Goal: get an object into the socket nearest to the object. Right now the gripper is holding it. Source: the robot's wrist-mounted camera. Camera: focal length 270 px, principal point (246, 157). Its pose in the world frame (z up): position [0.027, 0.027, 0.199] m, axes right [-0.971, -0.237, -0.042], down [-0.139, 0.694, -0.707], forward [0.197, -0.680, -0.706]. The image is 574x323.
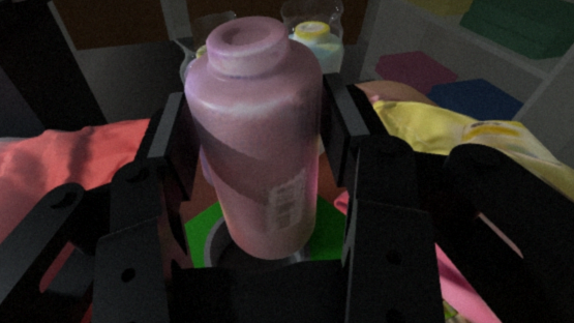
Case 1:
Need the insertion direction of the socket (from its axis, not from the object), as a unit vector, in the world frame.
[0.00, 0.00, -1.00]
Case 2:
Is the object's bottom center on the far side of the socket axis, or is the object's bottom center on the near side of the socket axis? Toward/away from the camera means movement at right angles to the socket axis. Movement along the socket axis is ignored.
Far side
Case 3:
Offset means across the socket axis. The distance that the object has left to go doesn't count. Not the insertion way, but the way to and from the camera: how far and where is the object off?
18 mm too far from the camera
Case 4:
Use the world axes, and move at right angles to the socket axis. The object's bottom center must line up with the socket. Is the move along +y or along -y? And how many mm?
+y, 19 mm
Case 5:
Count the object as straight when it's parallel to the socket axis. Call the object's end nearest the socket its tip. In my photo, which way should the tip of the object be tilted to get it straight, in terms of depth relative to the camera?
Toward the camera
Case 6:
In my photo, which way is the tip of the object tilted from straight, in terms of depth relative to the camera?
Away from the camera
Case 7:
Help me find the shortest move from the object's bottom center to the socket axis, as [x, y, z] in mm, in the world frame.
[5.2, 19.2, 0.0]
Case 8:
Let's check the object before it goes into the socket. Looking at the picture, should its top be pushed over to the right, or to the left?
Right
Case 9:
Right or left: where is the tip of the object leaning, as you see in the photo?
right
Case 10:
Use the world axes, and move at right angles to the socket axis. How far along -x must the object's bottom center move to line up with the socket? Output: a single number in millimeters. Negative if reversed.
-5
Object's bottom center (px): (270, 219)
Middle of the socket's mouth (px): (256, 248)
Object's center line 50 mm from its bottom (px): (264, 170)
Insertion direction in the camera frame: [0.04, 0.71, 0.71]
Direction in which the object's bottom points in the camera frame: [0.13, 0.66, 0.74]
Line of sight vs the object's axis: 29 deg
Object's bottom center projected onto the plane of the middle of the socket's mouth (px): (270, 222)
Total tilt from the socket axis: 6 deg
